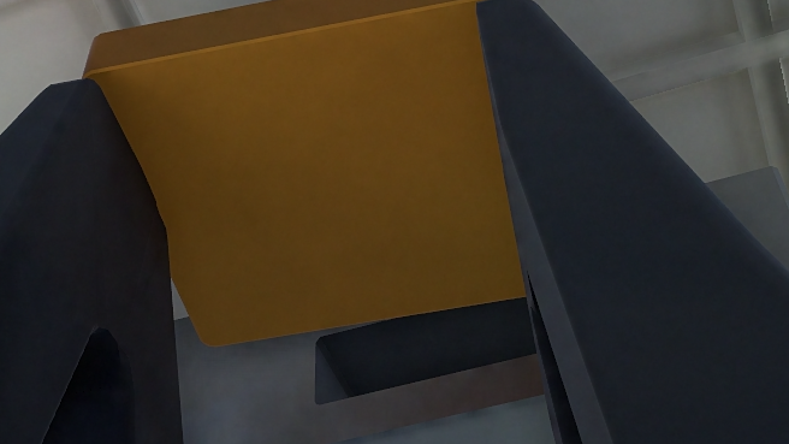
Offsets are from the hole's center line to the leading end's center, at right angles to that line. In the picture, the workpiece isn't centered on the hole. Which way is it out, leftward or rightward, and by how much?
Leftward, 6.9 mm
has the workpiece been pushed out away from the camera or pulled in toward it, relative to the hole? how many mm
pushed out away from the camera, 3.4 mm
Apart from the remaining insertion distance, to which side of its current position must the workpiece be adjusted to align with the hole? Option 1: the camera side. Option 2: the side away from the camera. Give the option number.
1
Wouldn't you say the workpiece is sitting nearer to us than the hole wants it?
No
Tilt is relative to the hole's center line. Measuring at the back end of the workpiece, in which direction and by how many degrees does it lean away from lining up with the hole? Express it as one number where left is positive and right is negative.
-7°
